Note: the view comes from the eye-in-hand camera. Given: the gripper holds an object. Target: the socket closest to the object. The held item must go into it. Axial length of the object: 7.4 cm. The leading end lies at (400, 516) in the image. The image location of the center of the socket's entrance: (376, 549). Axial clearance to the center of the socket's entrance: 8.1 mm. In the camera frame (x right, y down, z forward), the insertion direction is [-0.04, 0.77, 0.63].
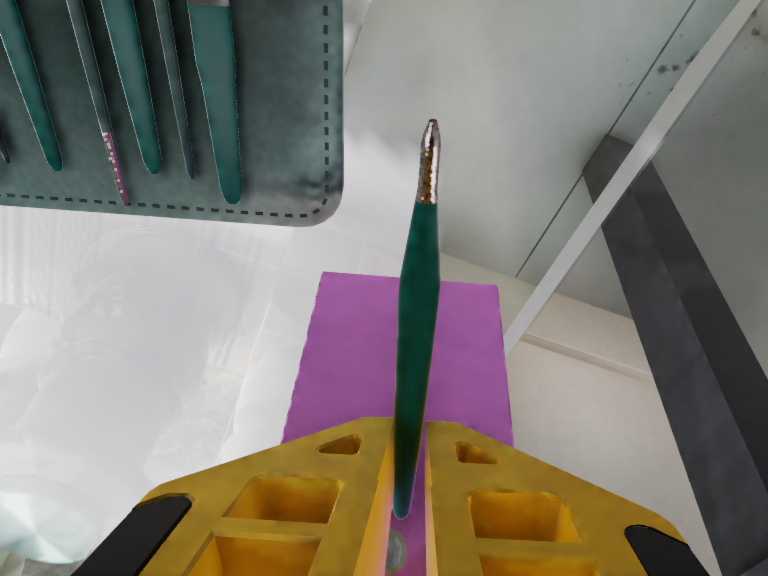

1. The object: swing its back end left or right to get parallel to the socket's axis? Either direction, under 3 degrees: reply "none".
none

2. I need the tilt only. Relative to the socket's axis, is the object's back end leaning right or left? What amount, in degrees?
Left, 1 degree

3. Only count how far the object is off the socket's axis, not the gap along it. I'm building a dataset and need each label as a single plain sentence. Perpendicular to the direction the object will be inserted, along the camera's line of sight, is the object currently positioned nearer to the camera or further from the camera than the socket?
It is positioned further from the camera.

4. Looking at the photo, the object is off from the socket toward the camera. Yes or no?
No

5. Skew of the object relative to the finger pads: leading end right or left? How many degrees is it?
Left, 3 degrees

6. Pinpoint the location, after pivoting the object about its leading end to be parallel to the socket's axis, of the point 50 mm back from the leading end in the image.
(425, 295)

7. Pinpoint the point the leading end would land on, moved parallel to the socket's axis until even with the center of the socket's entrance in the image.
(398, 540)

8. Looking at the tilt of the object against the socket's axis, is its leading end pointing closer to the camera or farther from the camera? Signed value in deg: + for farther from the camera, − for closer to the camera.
+2

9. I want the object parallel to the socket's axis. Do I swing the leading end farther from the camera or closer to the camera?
Closer
